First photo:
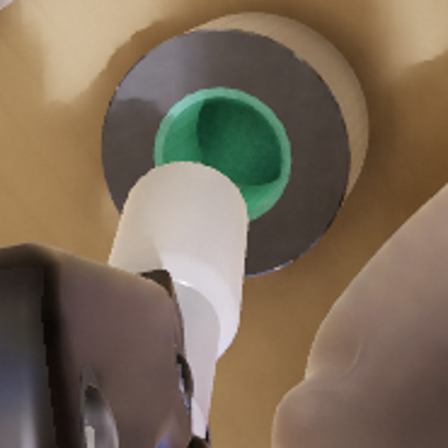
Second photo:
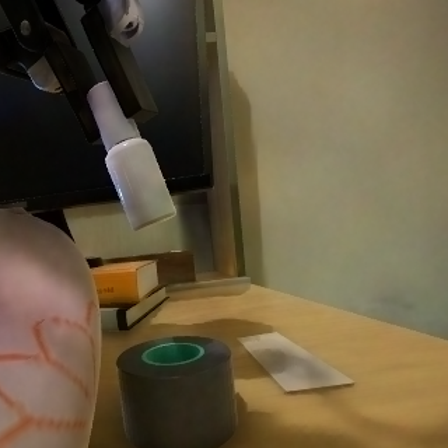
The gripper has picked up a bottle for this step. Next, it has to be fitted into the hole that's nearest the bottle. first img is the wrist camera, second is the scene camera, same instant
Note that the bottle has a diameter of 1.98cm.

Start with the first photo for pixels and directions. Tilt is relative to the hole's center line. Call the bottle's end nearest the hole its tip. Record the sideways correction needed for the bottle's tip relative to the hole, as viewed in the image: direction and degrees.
Right, 10°
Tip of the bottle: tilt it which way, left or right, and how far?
10° to the right
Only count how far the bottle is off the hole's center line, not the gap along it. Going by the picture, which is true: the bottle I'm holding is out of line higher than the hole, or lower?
higher
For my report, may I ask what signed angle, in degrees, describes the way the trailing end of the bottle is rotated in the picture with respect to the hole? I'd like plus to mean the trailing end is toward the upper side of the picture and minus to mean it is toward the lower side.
-12°
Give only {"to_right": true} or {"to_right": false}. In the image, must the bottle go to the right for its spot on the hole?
{"to_right": false}
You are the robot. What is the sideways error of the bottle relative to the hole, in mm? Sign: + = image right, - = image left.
+8.3 mm
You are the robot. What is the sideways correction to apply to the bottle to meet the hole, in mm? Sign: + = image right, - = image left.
-8.3 mm
